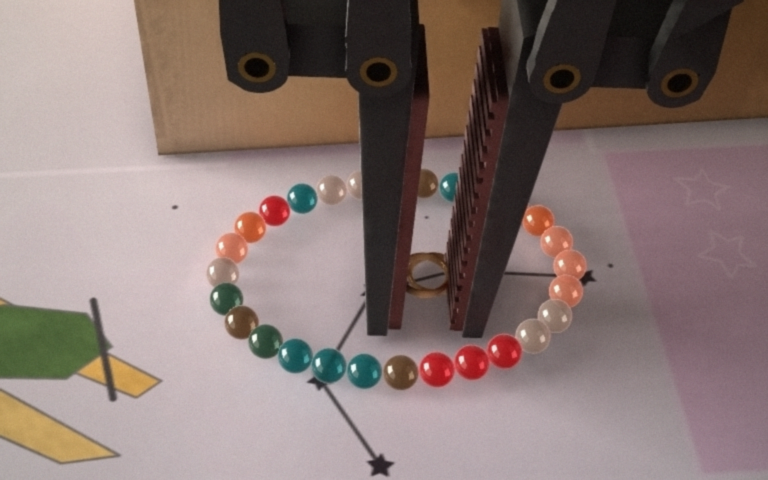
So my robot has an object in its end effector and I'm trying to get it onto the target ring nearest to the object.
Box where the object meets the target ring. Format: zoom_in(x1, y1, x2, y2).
zoom_in(370, 220, 490, 340)
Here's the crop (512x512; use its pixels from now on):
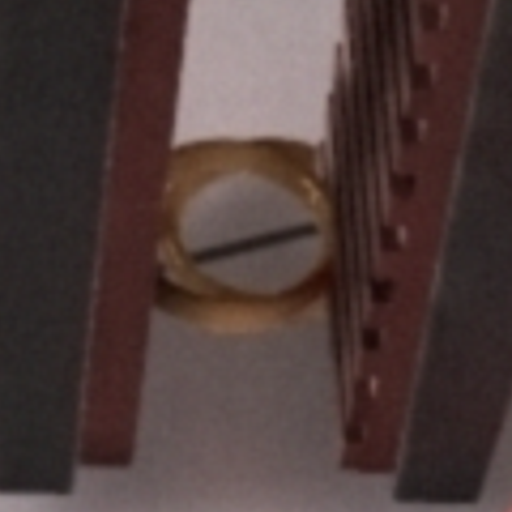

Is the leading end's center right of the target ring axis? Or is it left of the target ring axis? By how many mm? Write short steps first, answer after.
Leading end at [233, 246], target ring at [266, 212]
Gap along the axis ≈ 1.6 mm
Pushed straight on, it lands at [232, 264]
Its miss has a component of 31.2 px left
Scale that way ≈ 18.05 px/mm
Offset = 31.2 / 18.05 = 1.7 mm
Answer: left, 1.7 mm

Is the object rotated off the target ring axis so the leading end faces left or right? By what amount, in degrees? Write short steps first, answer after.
Leading end at [233, 246]
10 mm back along its center line: [250, 127]
If it were straight, that would be at [238, 126]
The difference has a component of 12.5 px right
At about 18.85 px/mm, that's 12.5 / 18.85 = 0.7 mm
Its tail end leans asin(0.7 / 10) = 4° that way, so its leading end points left
Answer: left, 4 deg

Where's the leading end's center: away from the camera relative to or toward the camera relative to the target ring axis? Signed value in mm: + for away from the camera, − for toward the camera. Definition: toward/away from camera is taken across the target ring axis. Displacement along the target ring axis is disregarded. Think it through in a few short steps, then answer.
Leading end at [233, 246], target ring at [266, 212]
Gap along the axis ≈ 1.6 mm
Pushed straight on, it lands at [232, 264]
Its miss has a component of 52.9 px toward the camera
Scale that way ≈ 13.91 px/mm
Offset = 52.9 / 13.91 = 3.8 mm
Answer: -3.8
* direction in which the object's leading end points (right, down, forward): [-0.06, 0.66, 0.75]
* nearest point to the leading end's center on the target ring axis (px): [267, 194]
